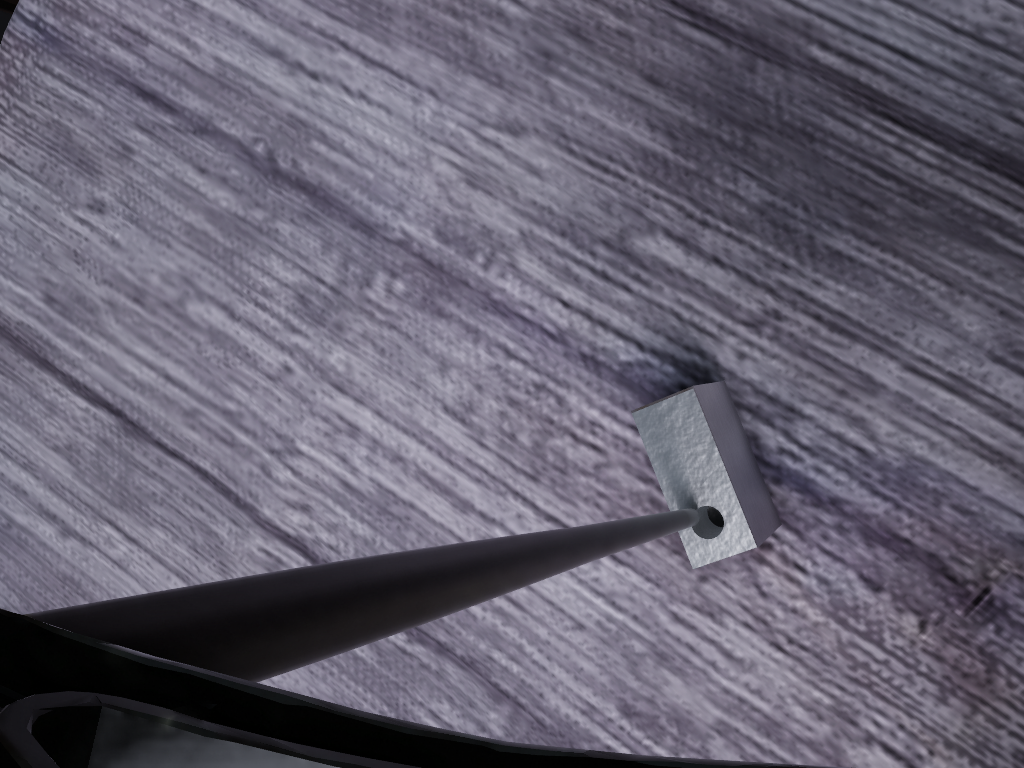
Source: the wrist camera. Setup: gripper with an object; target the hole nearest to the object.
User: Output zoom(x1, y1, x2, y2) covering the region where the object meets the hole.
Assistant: zoom(650, 470, 750, 570)
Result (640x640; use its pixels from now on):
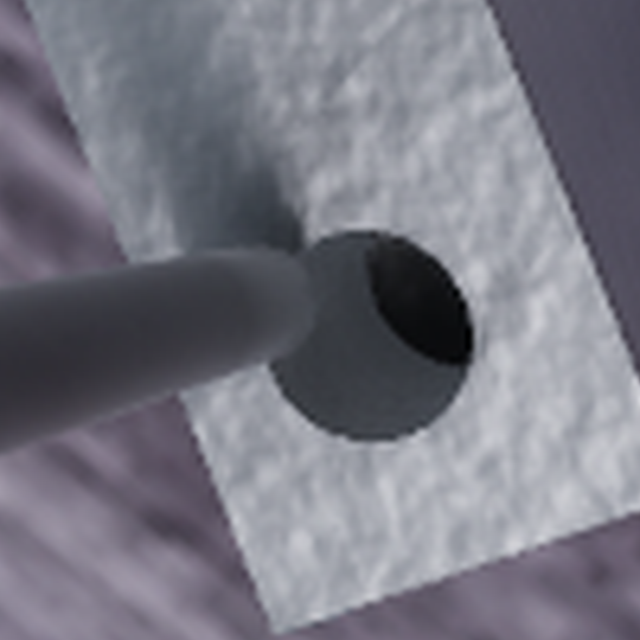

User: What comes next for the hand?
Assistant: Tilt the object's tail end 5° down in the image, pivoting on its leading end. Move the object 3 mm right and 1 mm down in the image. Then guide it straight in.
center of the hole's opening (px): [367, 336]
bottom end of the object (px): [266, 301]
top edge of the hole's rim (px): [367, 229]
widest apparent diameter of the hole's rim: 217 px
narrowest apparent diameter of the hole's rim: 205 px
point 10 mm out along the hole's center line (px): [300, 382]
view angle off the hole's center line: 15°
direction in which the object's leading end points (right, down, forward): [0.37, 0.05, 0.93]
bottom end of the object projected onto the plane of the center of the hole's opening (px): [272, 298]
